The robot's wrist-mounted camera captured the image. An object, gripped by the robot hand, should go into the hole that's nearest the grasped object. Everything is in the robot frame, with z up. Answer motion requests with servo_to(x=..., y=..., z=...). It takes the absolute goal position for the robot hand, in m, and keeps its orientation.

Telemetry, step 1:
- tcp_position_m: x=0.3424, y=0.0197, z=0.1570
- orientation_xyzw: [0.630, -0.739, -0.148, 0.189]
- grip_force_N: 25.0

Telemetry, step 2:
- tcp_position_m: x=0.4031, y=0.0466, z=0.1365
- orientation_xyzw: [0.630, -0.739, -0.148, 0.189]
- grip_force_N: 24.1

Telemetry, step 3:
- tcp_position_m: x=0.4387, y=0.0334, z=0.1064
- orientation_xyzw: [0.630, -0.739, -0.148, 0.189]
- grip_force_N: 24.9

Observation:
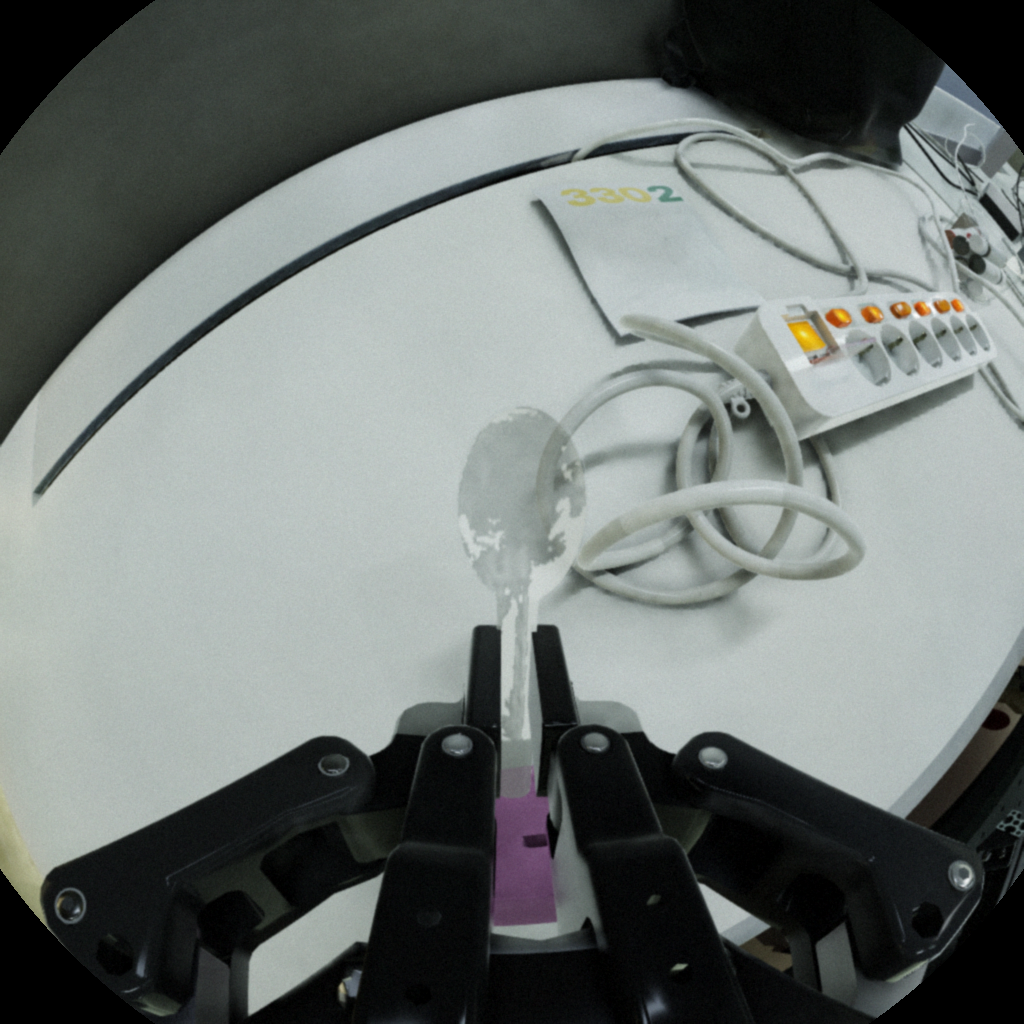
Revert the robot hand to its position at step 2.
servo_to(x=0.4031, y=0.0466, z=0.1365)

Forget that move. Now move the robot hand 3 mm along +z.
servo_to(x=0.4387, y=0.0334, z=0.1094)
